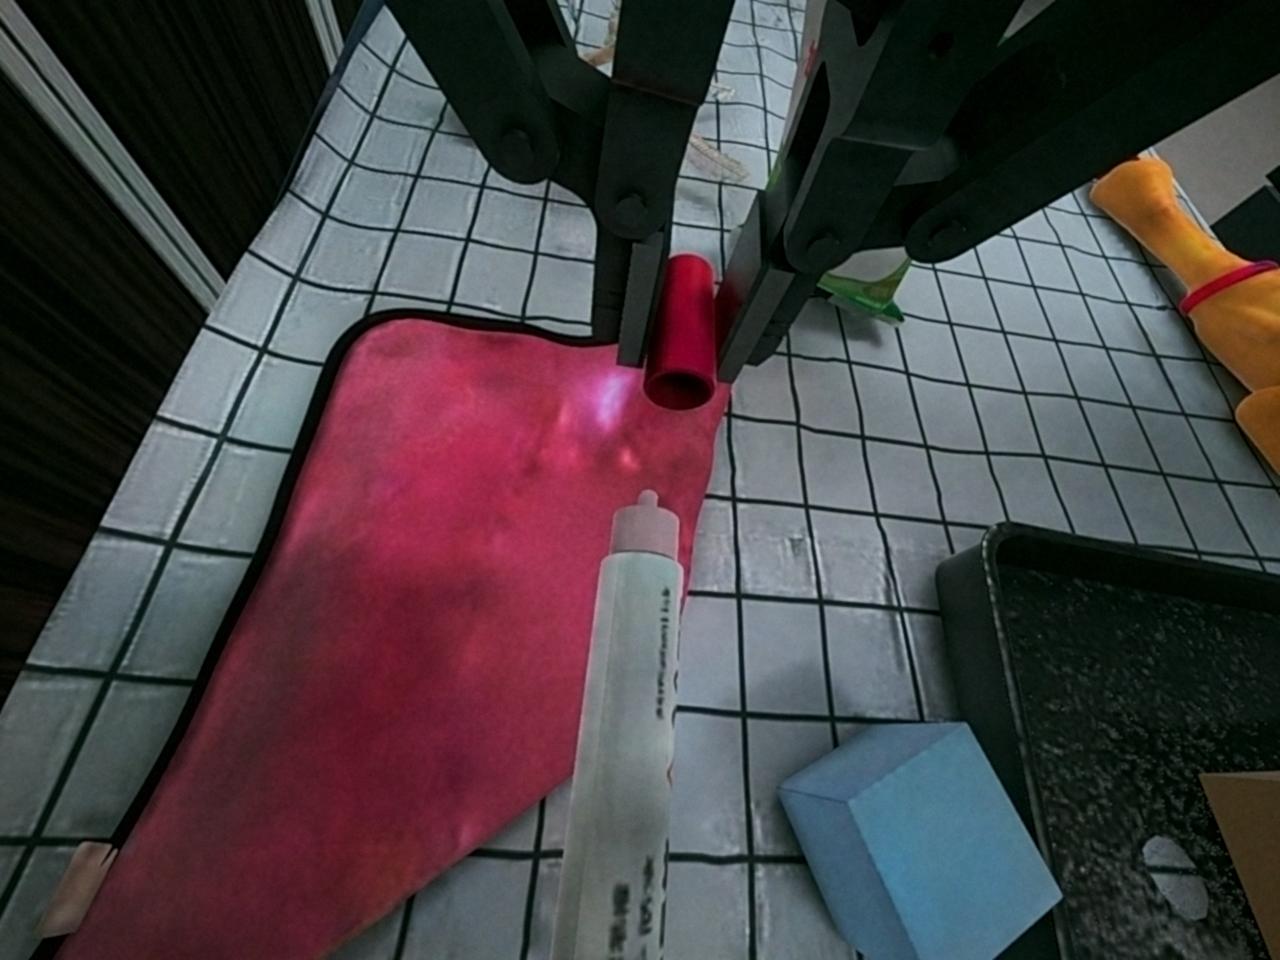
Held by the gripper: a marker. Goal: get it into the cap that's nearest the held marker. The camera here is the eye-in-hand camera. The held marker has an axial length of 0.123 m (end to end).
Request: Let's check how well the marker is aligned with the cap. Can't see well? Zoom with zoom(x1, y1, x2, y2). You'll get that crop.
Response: zoom(470, 200, 940, 670)
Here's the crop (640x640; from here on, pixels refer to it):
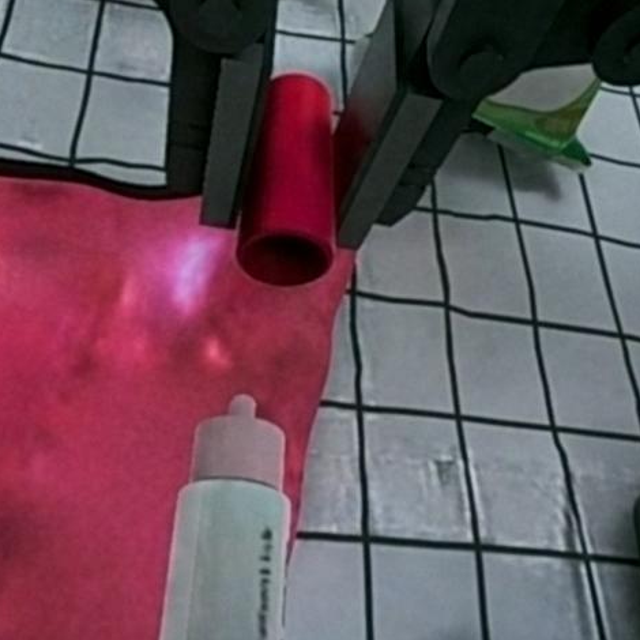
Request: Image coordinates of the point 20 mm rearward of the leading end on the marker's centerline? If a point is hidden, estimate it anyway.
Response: (231, 531)
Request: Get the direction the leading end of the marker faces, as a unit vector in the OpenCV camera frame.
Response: [0.09, -0.89, 0.45]
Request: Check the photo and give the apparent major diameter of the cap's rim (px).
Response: 85
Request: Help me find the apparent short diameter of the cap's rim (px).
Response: 50
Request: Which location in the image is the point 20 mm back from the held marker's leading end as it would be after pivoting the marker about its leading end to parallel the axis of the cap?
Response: (232, 532)
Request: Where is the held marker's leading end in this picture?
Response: (243, 395)
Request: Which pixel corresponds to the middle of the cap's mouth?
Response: (284, 261)
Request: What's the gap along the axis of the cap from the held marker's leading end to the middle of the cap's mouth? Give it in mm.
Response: 25.7 mm
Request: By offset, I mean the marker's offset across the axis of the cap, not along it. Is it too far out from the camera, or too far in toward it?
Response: Too far in toward the camera, 2.1 mm.
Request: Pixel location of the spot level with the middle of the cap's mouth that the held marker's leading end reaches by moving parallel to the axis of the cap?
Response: (255, 251)
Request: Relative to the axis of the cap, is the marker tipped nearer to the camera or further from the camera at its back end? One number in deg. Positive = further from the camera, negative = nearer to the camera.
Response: -1
